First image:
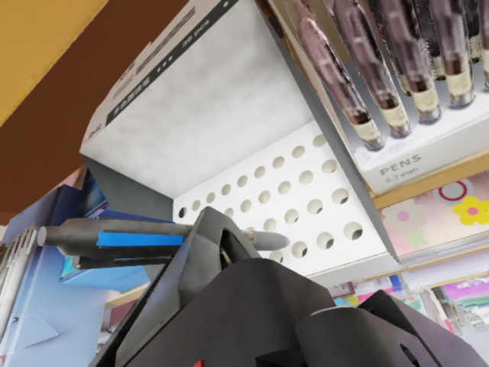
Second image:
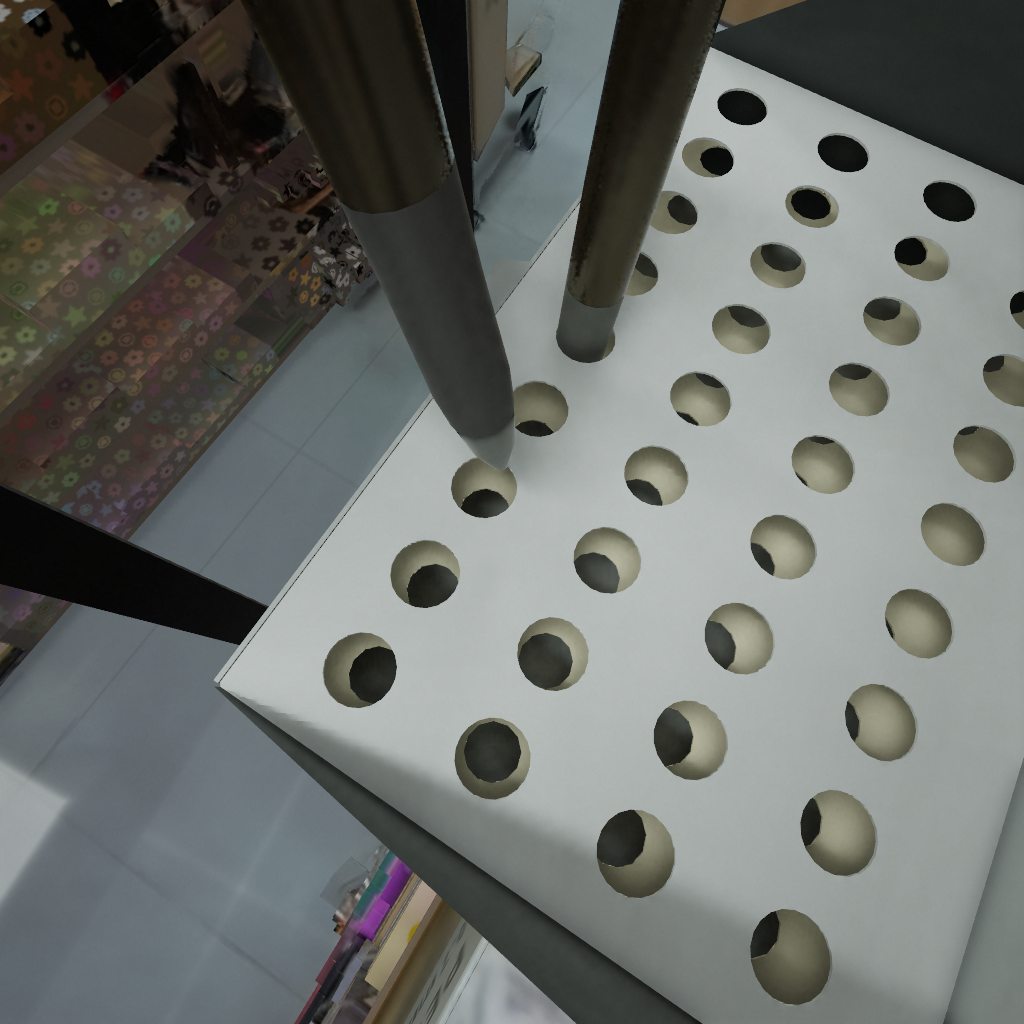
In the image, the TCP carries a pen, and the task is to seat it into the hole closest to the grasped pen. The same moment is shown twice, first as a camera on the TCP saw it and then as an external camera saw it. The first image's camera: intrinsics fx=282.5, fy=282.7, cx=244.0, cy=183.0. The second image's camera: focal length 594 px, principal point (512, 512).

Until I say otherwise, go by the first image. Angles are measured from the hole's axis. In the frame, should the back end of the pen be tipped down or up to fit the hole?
up
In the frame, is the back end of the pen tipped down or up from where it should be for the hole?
down
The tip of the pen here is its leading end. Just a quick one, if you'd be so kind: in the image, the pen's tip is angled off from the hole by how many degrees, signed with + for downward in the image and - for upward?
-11°
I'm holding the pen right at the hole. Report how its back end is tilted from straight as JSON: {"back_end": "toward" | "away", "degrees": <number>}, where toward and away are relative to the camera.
{"back_end": "toward", "degrees": 9}
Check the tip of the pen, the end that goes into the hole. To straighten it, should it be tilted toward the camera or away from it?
Toward the camera
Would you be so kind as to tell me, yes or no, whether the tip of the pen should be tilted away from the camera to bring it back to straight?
No
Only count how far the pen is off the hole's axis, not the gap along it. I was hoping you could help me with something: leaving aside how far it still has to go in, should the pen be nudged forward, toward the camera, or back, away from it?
forward
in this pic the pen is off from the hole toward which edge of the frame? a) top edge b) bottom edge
a
